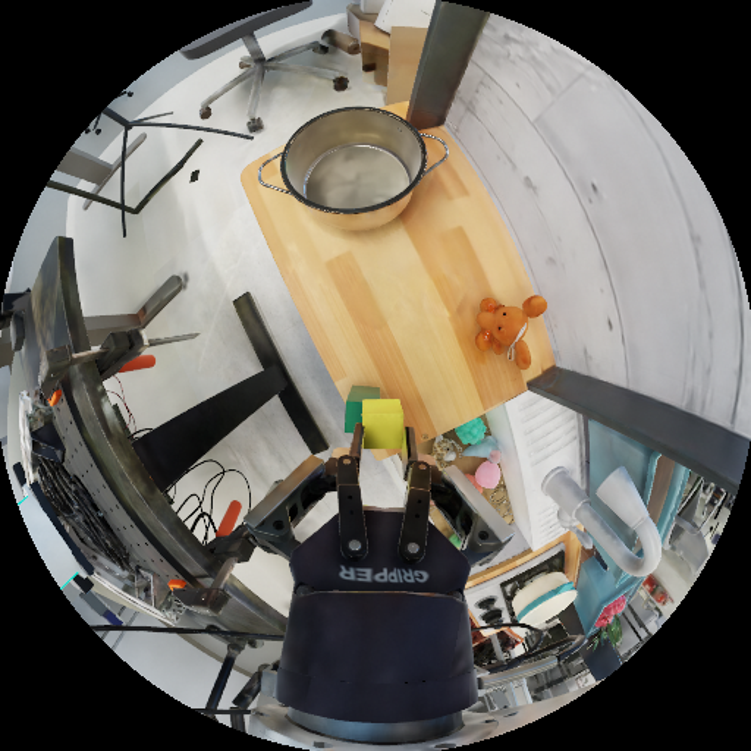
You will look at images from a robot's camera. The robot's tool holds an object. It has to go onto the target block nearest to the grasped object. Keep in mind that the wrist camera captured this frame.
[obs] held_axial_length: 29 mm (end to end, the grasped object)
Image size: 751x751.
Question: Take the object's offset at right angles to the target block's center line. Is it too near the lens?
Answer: Yes
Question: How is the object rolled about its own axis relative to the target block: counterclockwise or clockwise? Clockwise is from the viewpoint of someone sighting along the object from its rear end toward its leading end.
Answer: counterclockwise
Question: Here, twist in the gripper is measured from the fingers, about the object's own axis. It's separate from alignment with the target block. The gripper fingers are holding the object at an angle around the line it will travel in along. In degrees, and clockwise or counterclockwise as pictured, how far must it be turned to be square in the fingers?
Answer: 6 degrees, clockwise
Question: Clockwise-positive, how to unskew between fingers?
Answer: +6°
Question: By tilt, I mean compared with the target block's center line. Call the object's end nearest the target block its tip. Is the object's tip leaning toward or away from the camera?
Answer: It's leaning toward the camera.
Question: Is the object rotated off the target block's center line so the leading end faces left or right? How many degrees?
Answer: left, 2°
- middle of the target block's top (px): (362,418)
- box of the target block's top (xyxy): [344, 400, 381, 436]
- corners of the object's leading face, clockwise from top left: (362,399), (399,398), (398,430), (363,431)
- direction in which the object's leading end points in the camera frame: [-0.03, -0.27, 0.96]
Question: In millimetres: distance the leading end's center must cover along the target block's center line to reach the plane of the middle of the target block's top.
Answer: Can't tell exactly from this far: probably 0 to 23 mm. A closer look would help.
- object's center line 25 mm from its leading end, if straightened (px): (381,427)
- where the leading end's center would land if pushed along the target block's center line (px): (381,413)
